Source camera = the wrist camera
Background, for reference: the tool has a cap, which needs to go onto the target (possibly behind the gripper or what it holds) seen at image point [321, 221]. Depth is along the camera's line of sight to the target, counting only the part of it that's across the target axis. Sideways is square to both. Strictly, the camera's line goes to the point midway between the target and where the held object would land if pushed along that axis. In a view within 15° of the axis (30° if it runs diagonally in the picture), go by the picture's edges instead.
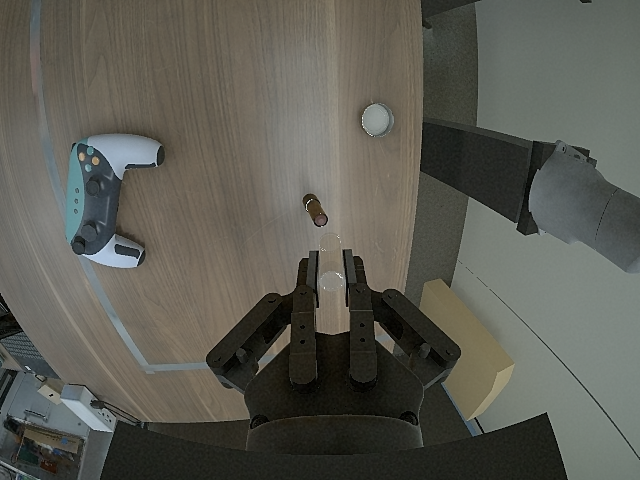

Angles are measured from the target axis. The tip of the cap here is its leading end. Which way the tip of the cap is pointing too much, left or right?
It points too much to the right.
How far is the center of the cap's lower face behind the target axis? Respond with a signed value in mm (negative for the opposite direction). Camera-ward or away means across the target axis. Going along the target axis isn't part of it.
-3.8
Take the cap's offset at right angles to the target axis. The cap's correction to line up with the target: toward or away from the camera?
Away
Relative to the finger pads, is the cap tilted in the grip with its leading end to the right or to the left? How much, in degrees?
1 degree left
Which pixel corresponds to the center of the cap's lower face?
(330, 241)
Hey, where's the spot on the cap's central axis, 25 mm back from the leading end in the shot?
(330, 258)
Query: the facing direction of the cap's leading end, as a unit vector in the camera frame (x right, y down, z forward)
[0.01, -0.50, 0.86]
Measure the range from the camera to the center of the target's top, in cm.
27.3 cm
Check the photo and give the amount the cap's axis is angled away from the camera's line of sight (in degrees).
31
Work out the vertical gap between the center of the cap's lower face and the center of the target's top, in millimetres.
46.7
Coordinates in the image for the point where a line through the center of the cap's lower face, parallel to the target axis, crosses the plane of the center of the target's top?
(318, 219)
